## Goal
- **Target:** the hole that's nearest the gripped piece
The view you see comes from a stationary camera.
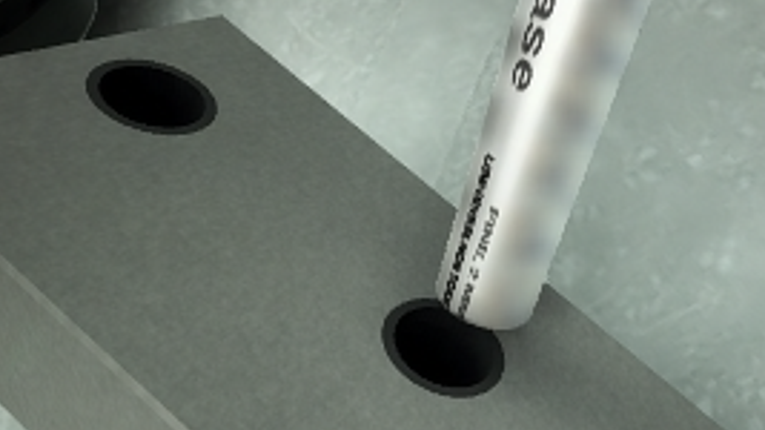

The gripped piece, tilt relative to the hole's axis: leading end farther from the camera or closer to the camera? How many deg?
11° closer
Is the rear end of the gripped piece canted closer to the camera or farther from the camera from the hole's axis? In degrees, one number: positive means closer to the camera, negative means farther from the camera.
-11
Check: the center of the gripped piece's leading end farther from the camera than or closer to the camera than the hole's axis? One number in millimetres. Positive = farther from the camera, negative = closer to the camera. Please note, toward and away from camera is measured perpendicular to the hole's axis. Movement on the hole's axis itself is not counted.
3.3
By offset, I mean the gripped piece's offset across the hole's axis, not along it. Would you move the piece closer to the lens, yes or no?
Yes
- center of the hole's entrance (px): x=445, y=346
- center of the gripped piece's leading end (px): x=482, y=304
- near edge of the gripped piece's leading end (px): x=469, y=327
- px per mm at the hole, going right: 9.8
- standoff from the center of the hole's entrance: 4.4 mm
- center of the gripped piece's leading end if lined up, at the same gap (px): x=459, y=317
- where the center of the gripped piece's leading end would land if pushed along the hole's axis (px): x=467, y=333
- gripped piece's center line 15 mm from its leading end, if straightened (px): x=541, y=190
